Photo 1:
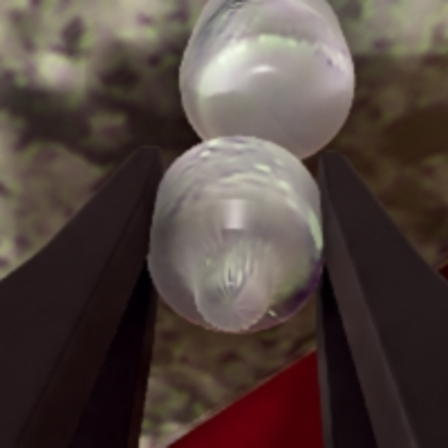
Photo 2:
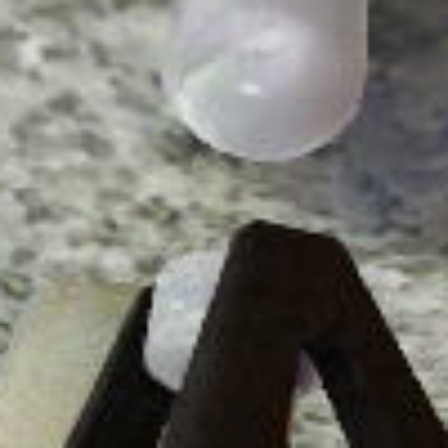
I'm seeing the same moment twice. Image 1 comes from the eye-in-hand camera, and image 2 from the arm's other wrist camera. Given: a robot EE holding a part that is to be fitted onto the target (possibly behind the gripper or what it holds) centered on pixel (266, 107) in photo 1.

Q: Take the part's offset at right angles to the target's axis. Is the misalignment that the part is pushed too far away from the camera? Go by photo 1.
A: Yes
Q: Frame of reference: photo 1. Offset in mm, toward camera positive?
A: -5.4 mm
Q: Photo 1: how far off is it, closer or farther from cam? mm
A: farther, 5.4 mm
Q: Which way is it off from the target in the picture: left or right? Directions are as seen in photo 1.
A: Left
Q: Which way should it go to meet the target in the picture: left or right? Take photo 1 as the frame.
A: Right
